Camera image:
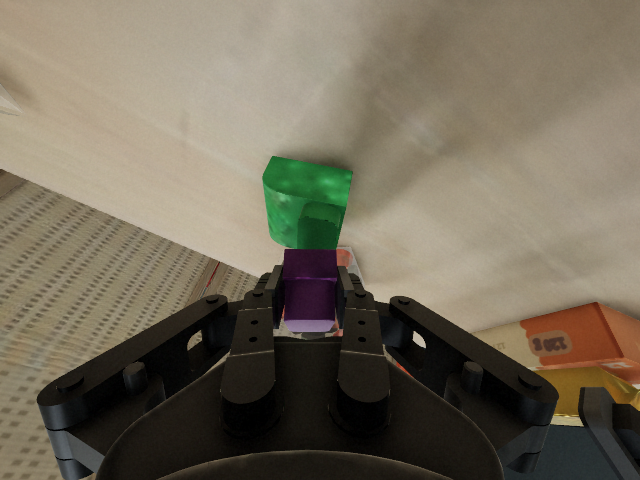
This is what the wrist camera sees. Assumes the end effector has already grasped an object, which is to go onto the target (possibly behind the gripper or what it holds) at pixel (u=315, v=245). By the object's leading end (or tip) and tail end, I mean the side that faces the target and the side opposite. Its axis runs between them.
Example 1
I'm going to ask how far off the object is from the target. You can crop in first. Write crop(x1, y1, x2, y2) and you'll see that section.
crop(250, 160, 430, 340)
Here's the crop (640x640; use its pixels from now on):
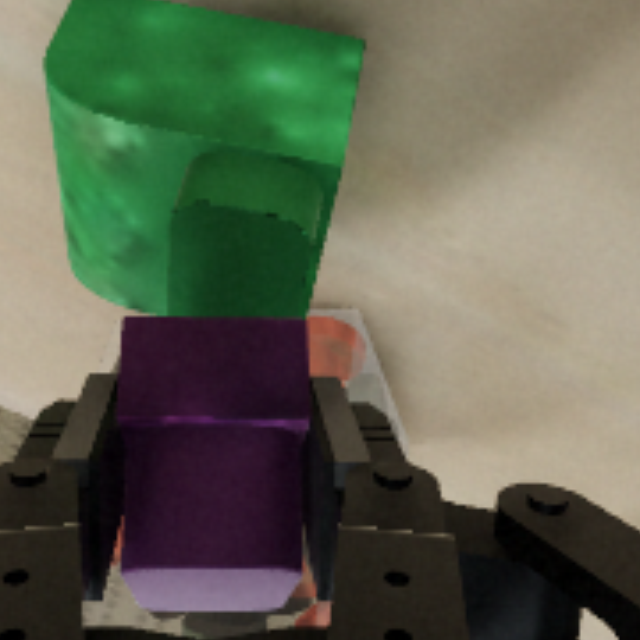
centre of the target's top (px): [232, 303]
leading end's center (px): [214, 382]
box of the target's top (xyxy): [166, 204, 310, 381]
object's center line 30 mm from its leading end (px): [212, 539]
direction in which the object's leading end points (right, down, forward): [-0.01, -0.90, 0.44]
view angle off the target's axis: 55°
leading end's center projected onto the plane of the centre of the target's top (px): [232, 310]
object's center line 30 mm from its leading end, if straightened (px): [177, 527]

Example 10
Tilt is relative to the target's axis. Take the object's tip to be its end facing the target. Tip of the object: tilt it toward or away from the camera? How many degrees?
Away, 10°

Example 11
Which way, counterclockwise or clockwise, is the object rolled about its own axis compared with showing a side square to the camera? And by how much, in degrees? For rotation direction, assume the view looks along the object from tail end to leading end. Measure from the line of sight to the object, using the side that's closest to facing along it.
0°

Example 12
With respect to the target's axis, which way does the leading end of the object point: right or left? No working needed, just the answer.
left

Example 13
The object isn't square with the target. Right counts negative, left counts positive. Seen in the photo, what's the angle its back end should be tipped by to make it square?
13°

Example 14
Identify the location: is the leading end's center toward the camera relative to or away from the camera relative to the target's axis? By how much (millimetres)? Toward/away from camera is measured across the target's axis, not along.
away, 2.6 mm

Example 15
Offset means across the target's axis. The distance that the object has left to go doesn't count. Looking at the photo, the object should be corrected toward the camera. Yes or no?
Yes
